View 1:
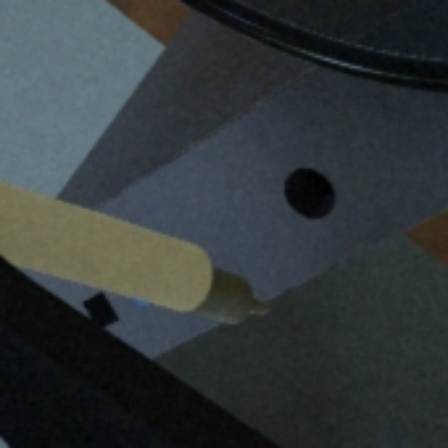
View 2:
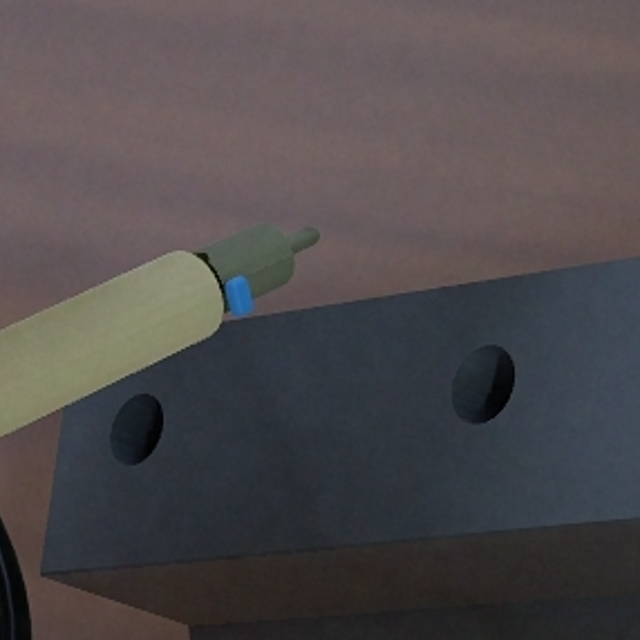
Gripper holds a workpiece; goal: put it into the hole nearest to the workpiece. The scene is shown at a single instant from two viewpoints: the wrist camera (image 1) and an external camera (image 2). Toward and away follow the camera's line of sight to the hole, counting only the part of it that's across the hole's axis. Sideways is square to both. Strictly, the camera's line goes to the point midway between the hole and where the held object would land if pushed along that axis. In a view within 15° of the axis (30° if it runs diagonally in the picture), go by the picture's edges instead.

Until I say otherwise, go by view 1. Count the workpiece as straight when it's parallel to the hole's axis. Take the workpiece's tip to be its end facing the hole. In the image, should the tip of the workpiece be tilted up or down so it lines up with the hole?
up

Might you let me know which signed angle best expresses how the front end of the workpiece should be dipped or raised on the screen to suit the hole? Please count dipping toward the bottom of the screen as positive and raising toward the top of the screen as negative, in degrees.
-34°

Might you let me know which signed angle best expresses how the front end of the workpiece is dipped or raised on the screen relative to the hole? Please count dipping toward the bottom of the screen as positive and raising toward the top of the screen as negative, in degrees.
+34°

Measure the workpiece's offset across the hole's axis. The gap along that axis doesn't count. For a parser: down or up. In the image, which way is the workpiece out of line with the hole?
down
